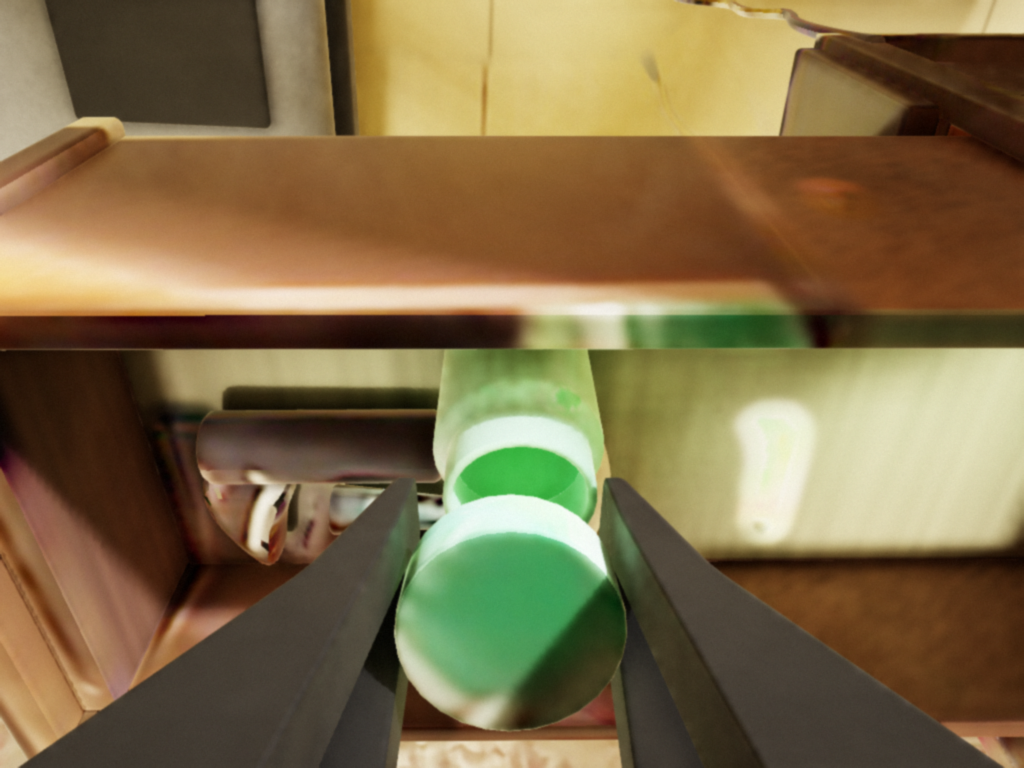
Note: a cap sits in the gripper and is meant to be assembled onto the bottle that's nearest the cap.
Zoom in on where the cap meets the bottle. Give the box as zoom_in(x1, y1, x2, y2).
zoom_in(270, 290, 700, 720)
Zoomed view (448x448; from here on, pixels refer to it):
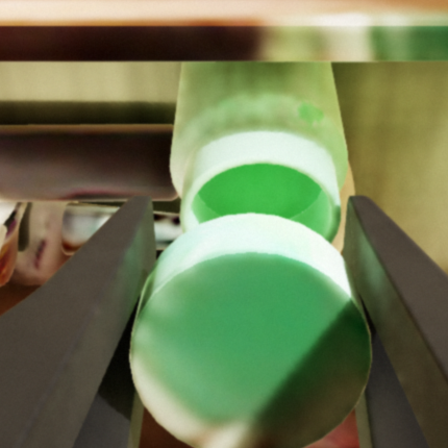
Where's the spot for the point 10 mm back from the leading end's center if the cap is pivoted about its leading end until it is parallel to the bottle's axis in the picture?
x=250, y=375
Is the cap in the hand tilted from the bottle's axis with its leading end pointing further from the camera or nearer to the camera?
further
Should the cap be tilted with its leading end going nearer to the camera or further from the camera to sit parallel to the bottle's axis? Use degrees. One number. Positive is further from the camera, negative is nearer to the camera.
-17.2
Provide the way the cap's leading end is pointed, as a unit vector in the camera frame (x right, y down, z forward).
[-0.01, -0.28, 0.96]
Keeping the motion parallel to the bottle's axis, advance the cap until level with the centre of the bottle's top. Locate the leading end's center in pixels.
x=249, y=221
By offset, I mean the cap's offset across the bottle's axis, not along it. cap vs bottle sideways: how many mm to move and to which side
1.8 mm, right
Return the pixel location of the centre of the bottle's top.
x=260, y=221
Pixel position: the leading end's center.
x=250, y=311
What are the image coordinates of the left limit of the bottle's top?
x=178, y=223
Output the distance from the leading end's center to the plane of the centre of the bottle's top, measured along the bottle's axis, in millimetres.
17.6 mm
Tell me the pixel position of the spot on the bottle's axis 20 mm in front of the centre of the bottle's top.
x=263, y=325
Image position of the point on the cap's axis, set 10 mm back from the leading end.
x=250, y=356
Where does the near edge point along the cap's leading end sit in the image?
x=247, y=210
